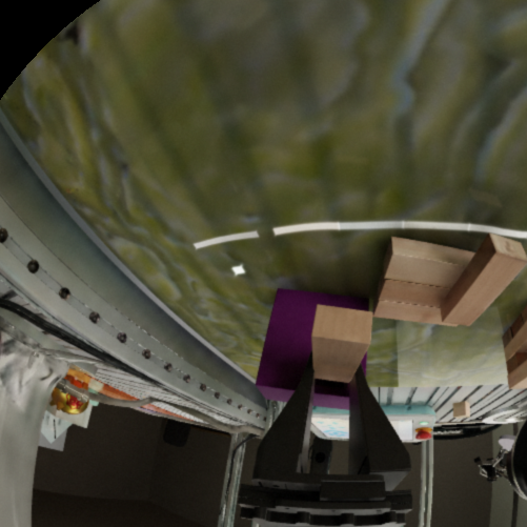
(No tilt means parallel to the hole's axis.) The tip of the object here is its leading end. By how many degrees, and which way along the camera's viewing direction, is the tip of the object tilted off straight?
4° away from the camera
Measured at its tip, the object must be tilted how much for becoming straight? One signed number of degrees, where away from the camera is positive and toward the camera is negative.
-4°
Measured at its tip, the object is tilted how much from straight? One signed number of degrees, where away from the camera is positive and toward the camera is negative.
+4°
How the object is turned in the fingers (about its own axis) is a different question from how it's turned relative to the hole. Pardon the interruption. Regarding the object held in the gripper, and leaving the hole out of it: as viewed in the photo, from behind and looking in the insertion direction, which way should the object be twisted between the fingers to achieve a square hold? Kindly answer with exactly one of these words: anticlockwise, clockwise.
anticlockwise
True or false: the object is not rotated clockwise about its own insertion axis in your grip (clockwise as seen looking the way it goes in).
False
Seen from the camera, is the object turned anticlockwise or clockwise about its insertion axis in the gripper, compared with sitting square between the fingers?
Clockwise
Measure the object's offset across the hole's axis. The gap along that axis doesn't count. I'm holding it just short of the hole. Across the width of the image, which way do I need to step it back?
To the left.
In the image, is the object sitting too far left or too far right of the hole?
Right
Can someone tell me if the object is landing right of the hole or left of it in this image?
It's landing right of it.
